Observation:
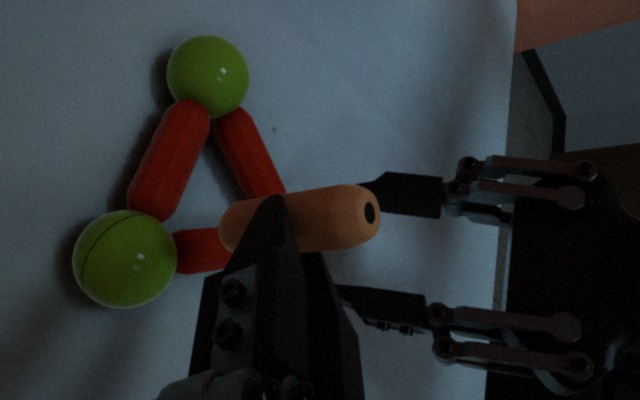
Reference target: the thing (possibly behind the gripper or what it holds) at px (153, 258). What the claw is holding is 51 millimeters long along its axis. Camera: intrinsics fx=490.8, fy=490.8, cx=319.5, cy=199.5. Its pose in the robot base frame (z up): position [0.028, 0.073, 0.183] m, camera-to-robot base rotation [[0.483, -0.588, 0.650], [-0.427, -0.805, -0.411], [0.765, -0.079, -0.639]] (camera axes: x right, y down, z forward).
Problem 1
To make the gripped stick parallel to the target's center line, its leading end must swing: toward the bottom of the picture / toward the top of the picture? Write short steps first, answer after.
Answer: Leading end at (231, 230)
50 mm back along its center line: (368, 213)
If it were straight, that would be at (356, 223)
The difference has a component of 10.3 px toward the top of the picture
At about 3.79 px/mm, that's 10.3 / 3.79 = 2.7 mm
Its back end leans asin(2.7 / 50) = 3° that way, so its leading end points toward the bottom of the picture
So: Up

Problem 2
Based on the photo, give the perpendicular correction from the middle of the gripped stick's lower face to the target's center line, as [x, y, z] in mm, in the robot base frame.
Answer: [-15.6, 1.8, 0.0]

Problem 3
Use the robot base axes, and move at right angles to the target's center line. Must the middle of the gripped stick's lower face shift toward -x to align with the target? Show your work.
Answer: Move toward the bottom of the picture ≈ 8.3 mm, along [-0.62, -0.78, 0.00]
Move away from the viewer ≈ -13.3 mm, along [0.78, -0.62, 0.00]
x: 8.3 × -0.62 + -13.3 × 0.78 = -15.5 mm
So: Yes

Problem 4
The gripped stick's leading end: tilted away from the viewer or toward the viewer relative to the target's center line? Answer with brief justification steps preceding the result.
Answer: Leading end at (231, 230)
50 mm back along its center line: (368, 213)
If it were straight, that would be at (356, 223)
The difference has a component of 13.4 px away from the viewer
At about 2.19 px/mm, that's 13.4 / 2.19 = 6.1 mm
Its back end leans asin(6.1 / 50) = 7° that way, so its leading end points toward the viewer
So: Toward

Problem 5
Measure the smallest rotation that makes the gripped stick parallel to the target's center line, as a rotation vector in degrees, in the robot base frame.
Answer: [-2, -7, 0]

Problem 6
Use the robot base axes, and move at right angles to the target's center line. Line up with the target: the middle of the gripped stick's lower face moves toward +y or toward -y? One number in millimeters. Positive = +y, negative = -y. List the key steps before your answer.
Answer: Move toward the bottom of the picture ≈ 8.3 mm, along [-0.62, -0.78, 0.00]
Move away from the viewer ≈ -13.3 mm, along [0.78, -0.62, 0.00]
y: 8.3 × -0.78 + -13.3 × -0.62 = 1.8 mm
So: 1.8

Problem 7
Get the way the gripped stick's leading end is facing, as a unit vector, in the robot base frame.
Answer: [-0.13, 0.03, -0.99]

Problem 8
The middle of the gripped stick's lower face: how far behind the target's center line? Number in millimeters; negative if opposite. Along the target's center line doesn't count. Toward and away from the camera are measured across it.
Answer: 13.3

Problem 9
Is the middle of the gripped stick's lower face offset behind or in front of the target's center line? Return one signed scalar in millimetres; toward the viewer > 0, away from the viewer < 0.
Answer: -13.3
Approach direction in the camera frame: [-0.76, 0.08, 0.64]
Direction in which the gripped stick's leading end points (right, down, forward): [-0.84, 0.13, 0.54]
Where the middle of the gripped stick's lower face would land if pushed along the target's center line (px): (186, 233)
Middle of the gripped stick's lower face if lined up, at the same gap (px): (197, 258)
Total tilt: 8°
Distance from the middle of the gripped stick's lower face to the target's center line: 15.7 mm
